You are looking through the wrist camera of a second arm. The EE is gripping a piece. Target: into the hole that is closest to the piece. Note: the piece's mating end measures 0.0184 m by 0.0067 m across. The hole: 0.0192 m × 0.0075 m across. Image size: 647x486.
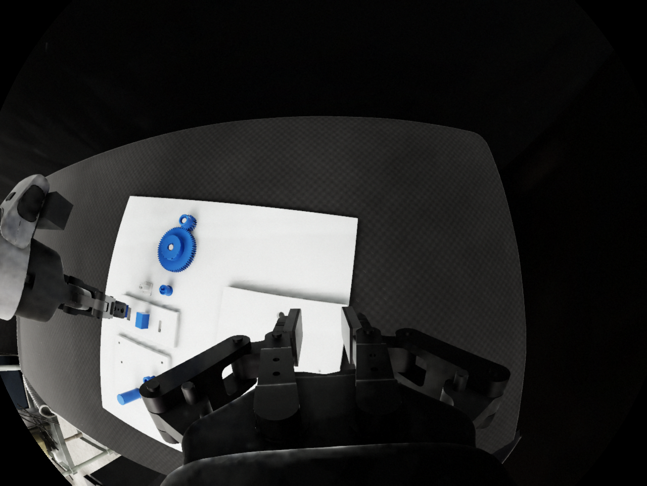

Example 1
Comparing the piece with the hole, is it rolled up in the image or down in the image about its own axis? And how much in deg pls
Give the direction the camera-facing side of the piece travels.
Hard to tell from this view: somewhere between 8° up and 22° down. A closer look or another angle would help.
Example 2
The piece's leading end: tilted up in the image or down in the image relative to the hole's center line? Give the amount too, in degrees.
Can't tell exactly from this view: probably between 25° up and 5° down. A closer look or another angle would help.
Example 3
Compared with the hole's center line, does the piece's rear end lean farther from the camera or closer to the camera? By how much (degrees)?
Unclear from this view: probably between 5° closer and 25° farther. A closer look or another angle would help.
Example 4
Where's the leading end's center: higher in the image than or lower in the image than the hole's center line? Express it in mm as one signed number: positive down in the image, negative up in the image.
-4.5
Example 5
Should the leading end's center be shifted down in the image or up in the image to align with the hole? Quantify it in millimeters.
Down, 4.5 mm
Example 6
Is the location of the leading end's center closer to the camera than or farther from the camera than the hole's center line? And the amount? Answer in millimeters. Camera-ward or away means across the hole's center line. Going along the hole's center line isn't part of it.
Can't tell exactly from this view: somewhere between 8.0 mm closer and 3.0 mm farther. I'd look again from closer, or from another side.
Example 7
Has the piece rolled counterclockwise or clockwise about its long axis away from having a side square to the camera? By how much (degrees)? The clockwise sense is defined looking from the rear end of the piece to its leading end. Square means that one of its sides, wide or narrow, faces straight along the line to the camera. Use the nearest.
Unclear from this view: somewhere between 43° clockwise and 13° clockwise. A closer look or another angle would help.
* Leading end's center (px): (126, 310)
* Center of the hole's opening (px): (128, 313)
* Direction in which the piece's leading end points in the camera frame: [-0.03, 0.25, 0.97]
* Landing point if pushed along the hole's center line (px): (130, 310)
